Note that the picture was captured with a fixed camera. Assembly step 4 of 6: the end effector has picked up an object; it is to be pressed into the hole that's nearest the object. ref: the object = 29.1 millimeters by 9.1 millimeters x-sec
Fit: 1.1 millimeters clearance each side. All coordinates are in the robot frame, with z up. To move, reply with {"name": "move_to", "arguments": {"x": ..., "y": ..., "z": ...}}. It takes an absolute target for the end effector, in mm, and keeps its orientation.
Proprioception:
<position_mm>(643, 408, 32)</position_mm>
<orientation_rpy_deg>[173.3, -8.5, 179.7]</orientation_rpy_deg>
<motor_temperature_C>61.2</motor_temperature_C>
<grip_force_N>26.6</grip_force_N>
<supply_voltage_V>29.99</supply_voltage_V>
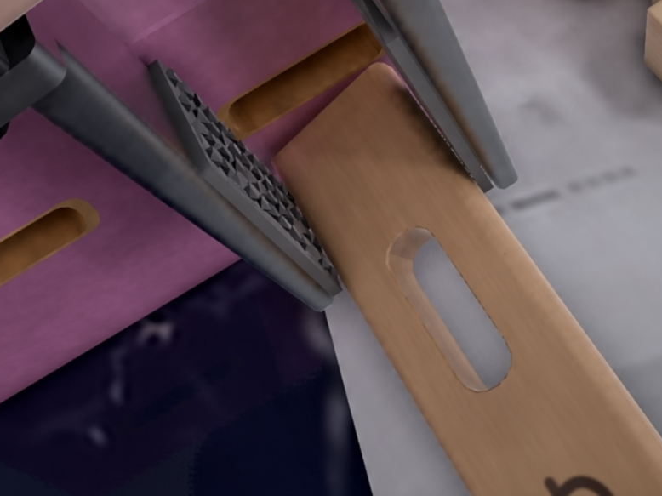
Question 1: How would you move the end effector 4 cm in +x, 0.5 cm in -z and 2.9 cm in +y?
{"name": "move_to", "arguments": {"x": 683, "y": 437, "z": 27}}
